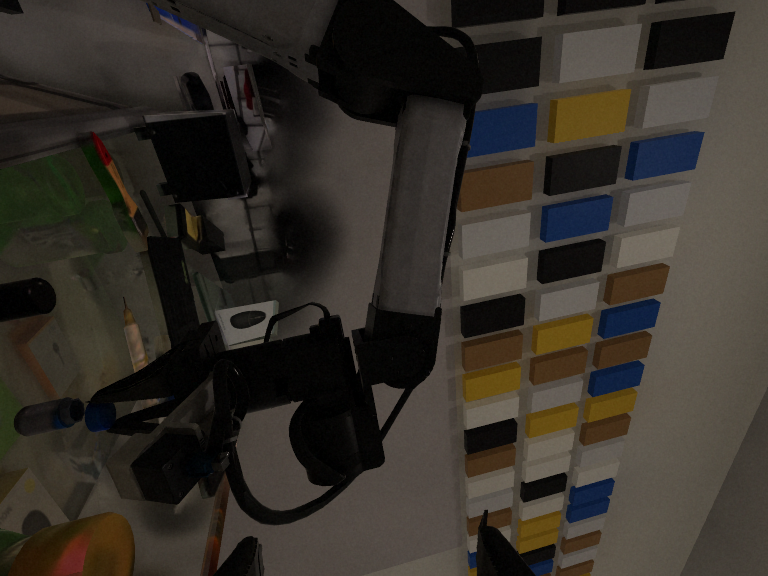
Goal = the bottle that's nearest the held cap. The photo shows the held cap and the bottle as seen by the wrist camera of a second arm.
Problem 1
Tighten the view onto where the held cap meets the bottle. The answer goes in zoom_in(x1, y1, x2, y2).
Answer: zoom_in(50, 380, 150, 480)
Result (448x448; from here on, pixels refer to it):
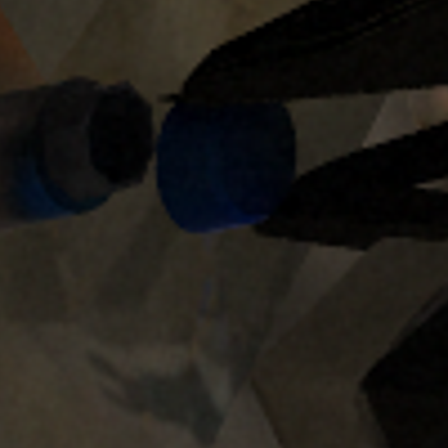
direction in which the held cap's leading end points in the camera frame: [-0.98, 0.18, -0.12]
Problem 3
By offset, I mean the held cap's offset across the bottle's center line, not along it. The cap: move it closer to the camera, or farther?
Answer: Farther
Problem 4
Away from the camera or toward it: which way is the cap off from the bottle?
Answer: toward
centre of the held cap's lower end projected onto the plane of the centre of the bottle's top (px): (105, 183)
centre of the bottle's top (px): (120, 136)
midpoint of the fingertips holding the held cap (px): (235, 144)
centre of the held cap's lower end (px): (202, 161)
